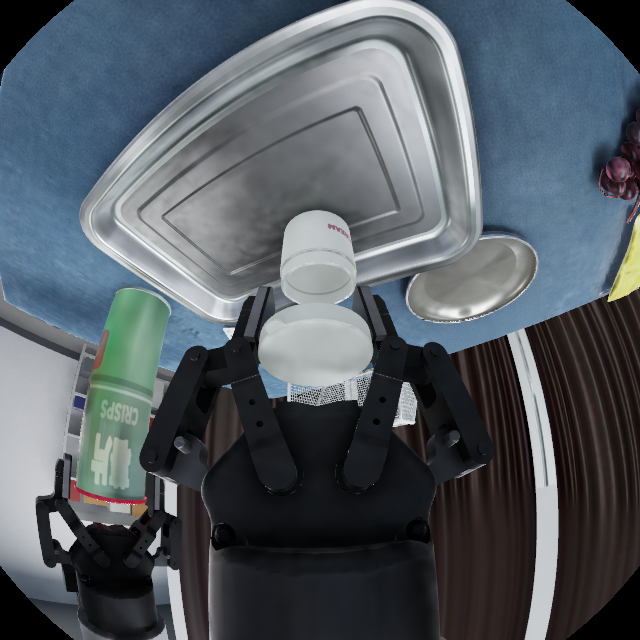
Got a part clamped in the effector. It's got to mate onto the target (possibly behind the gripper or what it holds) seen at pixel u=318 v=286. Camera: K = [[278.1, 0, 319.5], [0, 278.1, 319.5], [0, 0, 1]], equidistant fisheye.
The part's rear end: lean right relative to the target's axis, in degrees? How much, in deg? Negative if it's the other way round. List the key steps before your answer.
Leading end at (315, 341)
10 mm back along its center line: (315, 358)
If it were straight, that would be at (315, 361)
The difference has a component of 0.2 px right
At about 2.17 px/mm, that's 0.2 / 2.17 = 0.1 mm
Its rear end leans asin(0.1 / 10) = 1° that way, so its leading end points left
So: +1
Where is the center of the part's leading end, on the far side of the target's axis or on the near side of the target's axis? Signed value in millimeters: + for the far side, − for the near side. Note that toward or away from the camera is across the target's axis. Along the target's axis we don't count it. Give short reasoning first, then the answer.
Leading end at (315, 341), target at (318, 286)
Gap along the axis ≈ 42.7 mm
Pushed straight on, it lands at (313, 272)
Its miss has a component of 14.9 px to the near side
Scale that way ≈ 1.05 px/mm
Offset = 14.9 / 1.05 = 14.2 mm
So: -14.2
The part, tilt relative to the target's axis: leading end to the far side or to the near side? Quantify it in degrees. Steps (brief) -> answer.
If it were straight, the part would be seen about 65° from end-on
It's seen about 53° from end-on
Its rear end leans 65 - 53 = 12° to the near side, so its leading end points to the far side
So: far side, 12°
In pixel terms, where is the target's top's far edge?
(319, 307)
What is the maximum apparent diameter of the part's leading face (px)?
110 px
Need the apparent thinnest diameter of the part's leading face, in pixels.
68 px
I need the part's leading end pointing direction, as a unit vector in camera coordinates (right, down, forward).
[-0.04, -0.74, 0.67]
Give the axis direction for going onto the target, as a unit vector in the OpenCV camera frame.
[-0.03, -0.87, 0.49]
